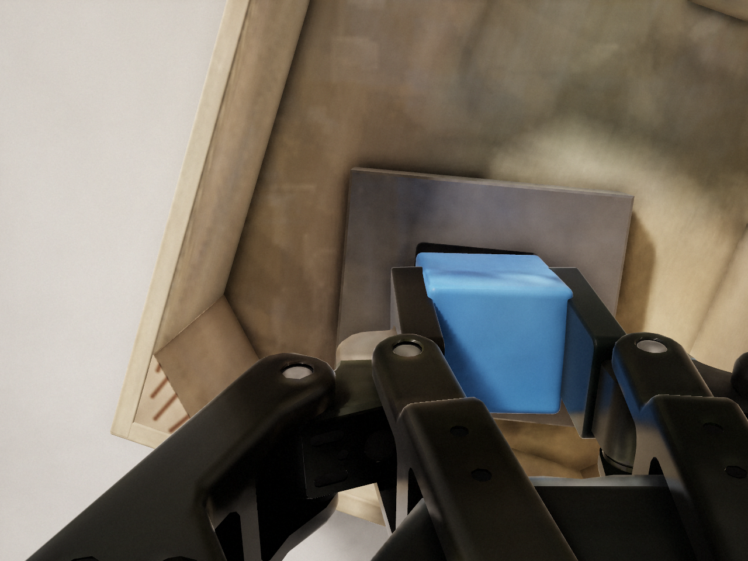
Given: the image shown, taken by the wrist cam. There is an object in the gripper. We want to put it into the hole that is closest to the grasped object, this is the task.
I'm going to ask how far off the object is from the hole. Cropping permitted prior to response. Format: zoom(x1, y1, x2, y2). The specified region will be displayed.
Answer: zoom(350, 180, 620, 450)
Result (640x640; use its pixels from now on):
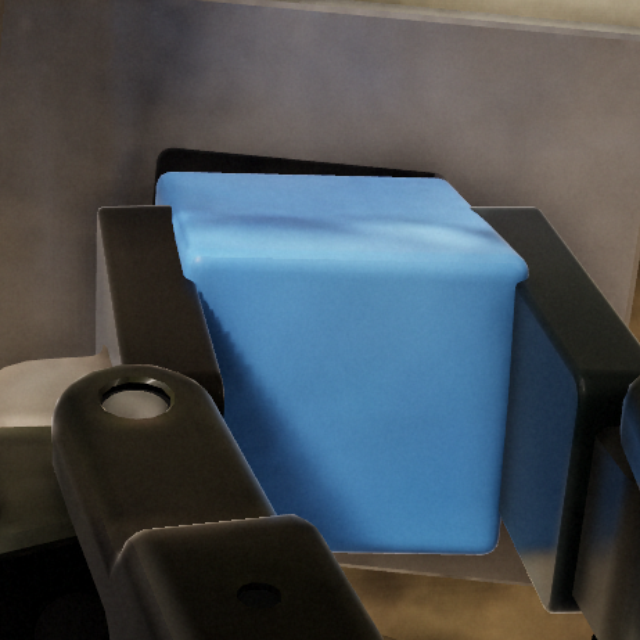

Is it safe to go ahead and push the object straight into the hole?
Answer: Not yet. Swing the object's rear end 5° left and 5° toward the top of the picture, pivoting on its leading end. Roll it 3° clockwise, as seen from its rear end. Then guide it straight in.
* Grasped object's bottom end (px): (293, 304)
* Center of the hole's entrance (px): (288, 294)
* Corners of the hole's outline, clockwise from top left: (158, 146), (451, 174), (415, 439), (131, 410)
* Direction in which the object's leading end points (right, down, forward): [-0.04, -0.28, 0.96]
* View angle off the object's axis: 21°
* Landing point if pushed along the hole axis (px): (289, 291)
